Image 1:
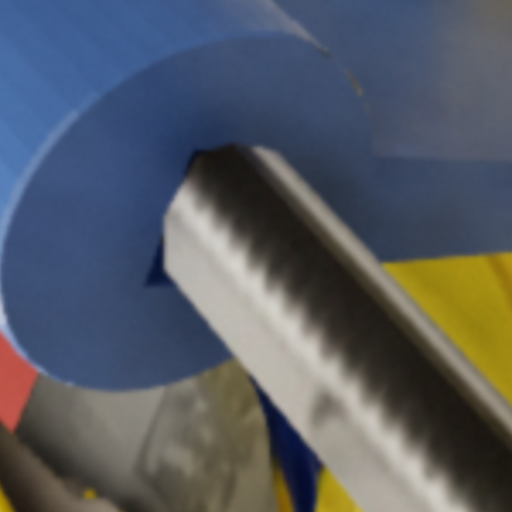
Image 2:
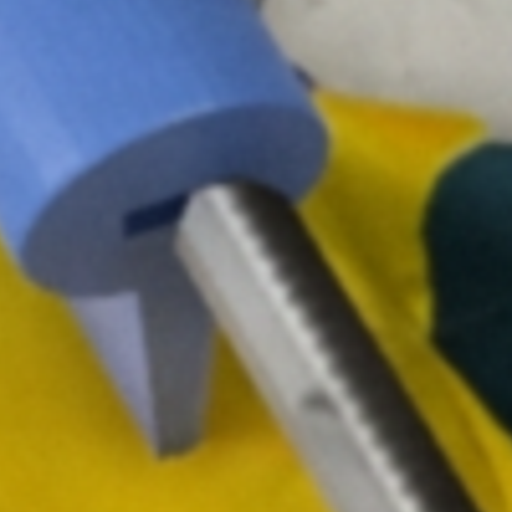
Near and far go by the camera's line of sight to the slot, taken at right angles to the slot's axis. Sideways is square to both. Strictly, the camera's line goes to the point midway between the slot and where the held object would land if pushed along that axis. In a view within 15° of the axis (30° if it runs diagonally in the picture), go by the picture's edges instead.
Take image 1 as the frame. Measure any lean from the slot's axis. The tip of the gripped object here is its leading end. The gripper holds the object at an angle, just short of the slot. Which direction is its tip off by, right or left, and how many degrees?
Right, 2 degrees
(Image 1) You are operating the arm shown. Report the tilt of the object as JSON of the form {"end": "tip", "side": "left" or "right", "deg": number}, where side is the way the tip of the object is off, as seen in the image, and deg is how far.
{"end": "tip", "side": "right", "deg": 2}
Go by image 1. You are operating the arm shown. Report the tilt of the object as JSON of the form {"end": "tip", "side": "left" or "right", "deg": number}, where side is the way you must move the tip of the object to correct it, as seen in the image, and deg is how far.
{"end": "tip", "side": "left", "deg": 2}
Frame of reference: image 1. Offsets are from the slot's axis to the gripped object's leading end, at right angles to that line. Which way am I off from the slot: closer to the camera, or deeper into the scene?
Closer to the camera.
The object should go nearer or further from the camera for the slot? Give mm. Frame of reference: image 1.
Further, 2.5 mm.
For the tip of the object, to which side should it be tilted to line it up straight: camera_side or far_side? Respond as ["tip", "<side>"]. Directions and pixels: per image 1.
["tip", "camera_side"]
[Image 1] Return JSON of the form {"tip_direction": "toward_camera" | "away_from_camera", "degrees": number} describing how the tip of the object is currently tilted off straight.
{"tip_direction": "away_from_camera", "degrees": 2}
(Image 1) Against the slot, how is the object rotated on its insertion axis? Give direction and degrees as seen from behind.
Clockwise 8°
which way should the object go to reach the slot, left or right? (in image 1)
left
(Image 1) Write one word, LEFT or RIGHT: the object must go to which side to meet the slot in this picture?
LEFT
